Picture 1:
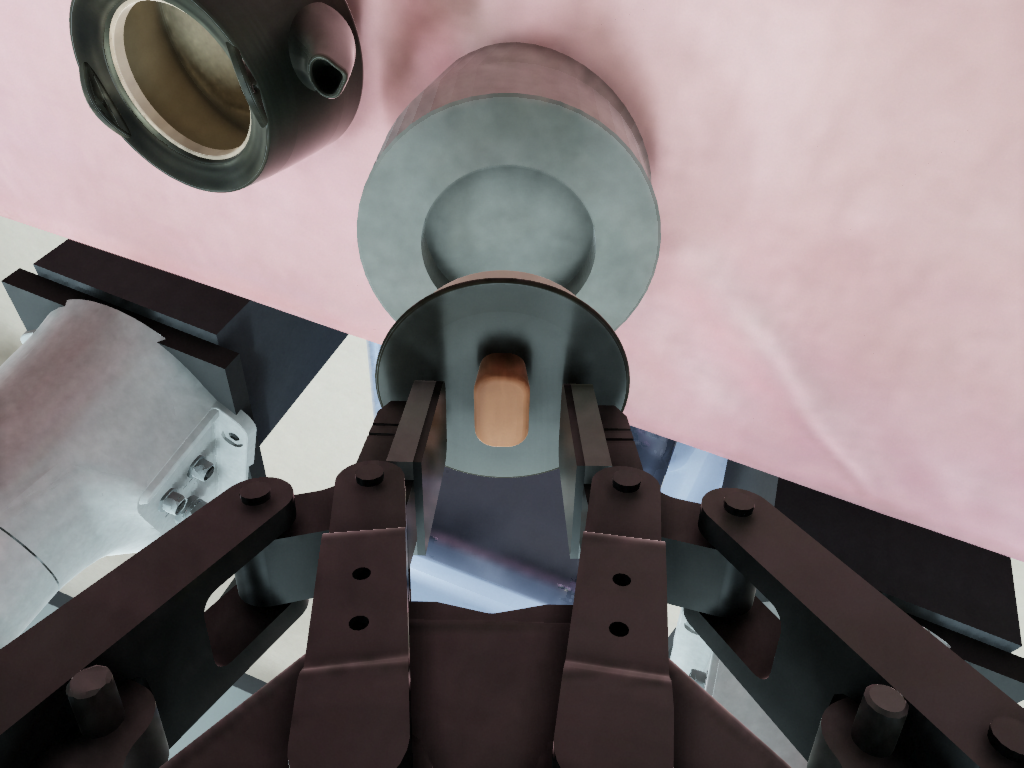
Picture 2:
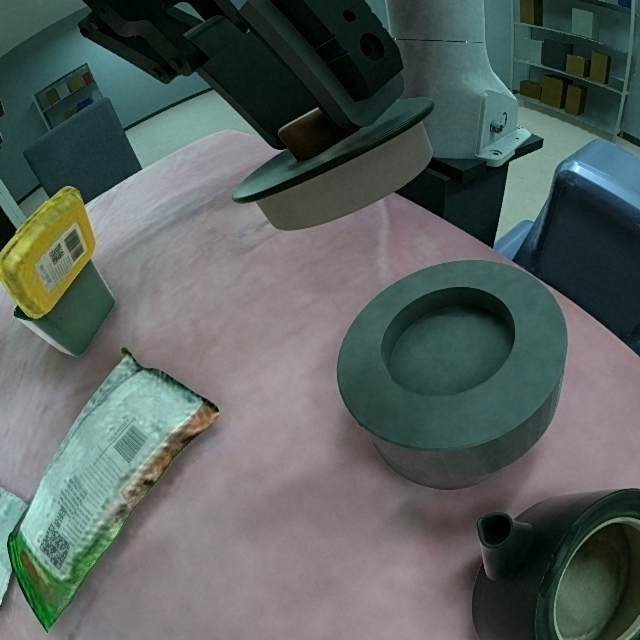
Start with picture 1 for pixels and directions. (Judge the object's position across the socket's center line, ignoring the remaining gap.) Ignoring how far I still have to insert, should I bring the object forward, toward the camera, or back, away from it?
I should bring it back.
